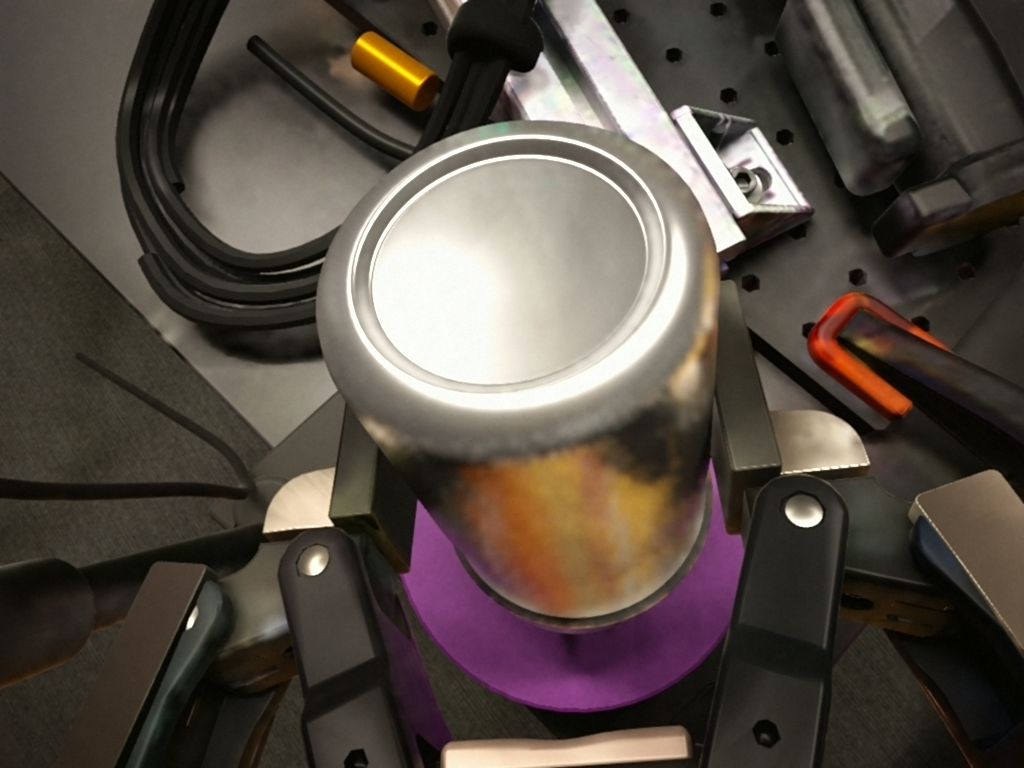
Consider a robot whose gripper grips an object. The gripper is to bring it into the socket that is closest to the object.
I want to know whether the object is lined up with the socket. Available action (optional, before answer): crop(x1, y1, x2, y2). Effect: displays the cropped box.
crop(300, 80, 900, 680)
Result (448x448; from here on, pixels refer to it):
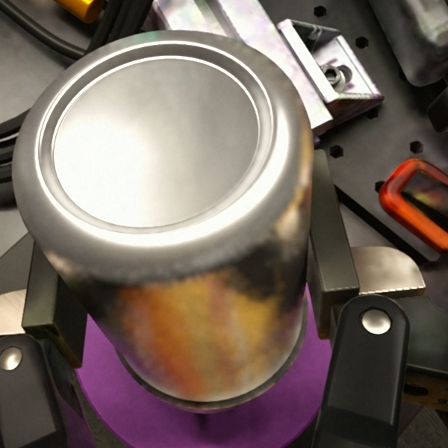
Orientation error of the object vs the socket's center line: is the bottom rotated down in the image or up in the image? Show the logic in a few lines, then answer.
Bottom at (206, 307)
50 mm back along its center line: (180, 226)
If it were straight, that would be at (215, 288)
The difference has a component of 64.4 px up in the image
At about 4.65 px/mm, that's 64.4 / 4.65 = 13.8 mm
Its top leans asin(13.8 / 50) = 16° that way, so its bottom points down in the image
Answer: Down
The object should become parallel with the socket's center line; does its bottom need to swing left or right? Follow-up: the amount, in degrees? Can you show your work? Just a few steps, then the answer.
Bottom at (206, 307)
50 mm back along its center line: (180, 226)
If it were straight, that would be at (215, 288)
The difference has a component of 32.9 px left
At about 4.71 px/mm, that's 32.9 / 4.71 = 7.0 mm
Its top leans asin(7.0 / 50) = 8° that way, so its bottom points right
Answer: Left, 8 degrees
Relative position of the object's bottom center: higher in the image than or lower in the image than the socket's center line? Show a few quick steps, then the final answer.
Bottom at (206, 307), socket at (204, 328)
Gap along the axis ≈ 41.6 mm
Pushed straight in, it lands at (201, 317)
Its miss has a component of 11.1 px up in the image
Scale that way ≈ 2.81 px/mm
Offset = 11.1 / 2.81 = 4.0 mm
Answer: Higher
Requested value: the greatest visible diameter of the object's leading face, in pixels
199 px
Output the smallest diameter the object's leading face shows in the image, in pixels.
187 px
